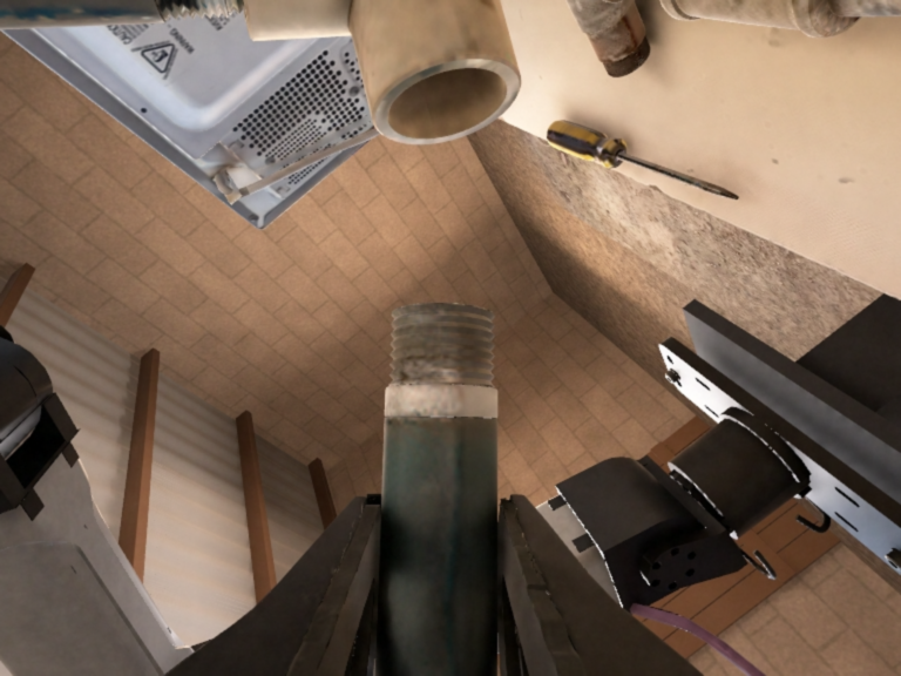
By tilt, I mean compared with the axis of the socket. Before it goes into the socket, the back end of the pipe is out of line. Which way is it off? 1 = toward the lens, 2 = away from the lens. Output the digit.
1

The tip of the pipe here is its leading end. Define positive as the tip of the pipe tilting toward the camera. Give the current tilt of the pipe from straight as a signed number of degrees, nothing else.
-5.9

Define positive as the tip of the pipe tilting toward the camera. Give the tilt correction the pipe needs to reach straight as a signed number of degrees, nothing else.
5.9

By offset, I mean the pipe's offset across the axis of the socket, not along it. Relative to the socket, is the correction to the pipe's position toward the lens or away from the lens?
Toward the lens

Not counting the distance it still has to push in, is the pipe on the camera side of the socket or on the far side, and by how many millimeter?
On the far side, 10.4 mm.

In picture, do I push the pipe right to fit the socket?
Yes

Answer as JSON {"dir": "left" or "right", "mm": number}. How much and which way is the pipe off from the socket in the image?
{"dir": "left", "mm": 10.2}

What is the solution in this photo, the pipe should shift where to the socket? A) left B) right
B

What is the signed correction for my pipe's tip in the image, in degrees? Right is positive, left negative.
-14.4°
